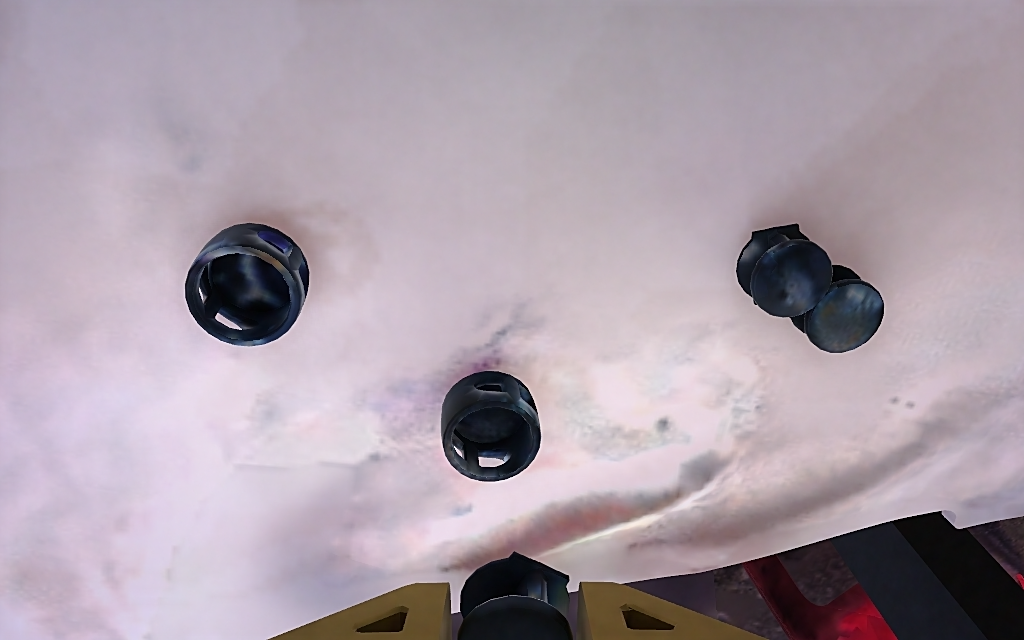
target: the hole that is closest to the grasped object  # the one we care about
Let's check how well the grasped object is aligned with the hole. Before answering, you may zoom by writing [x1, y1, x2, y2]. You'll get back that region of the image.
[310, 210, 740, 640]
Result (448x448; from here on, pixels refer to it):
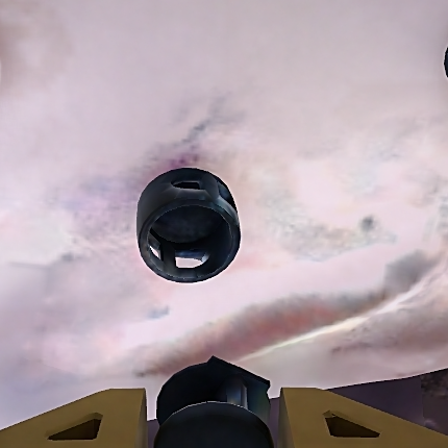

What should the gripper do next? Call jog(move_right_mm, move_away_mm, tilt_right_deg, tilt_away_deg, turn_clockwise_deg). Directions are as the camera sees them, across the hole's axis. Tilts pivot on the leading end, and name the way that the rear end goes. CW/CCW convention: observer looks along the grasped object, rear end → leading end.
jog(-0.2, 1.7, 5, 2, 0)

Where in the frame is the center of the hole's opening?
[190, 242]

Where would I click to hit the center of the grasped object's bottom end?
[213, 405]

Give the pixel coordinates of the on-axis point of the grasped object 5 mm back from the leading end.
[213, 439]

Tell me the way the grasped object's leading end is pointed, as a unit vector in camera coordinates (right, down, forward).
[0.00, -0.41, 0.91]

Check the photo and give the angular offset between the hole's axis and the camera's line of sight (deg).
35°

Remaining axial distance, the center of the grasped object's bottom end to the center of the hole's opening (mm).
35.4 mm

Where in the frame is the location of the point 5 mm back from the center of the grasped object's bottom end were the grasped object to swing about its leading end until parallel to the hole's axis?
[217, 439]

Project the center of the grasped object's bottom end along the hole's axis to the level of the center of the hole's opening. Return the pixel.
[190, 233]

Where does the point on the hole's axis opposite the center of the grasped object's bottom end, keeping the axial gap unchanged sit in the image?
[213, 416]

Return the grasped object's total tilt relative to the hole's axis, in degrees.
6°
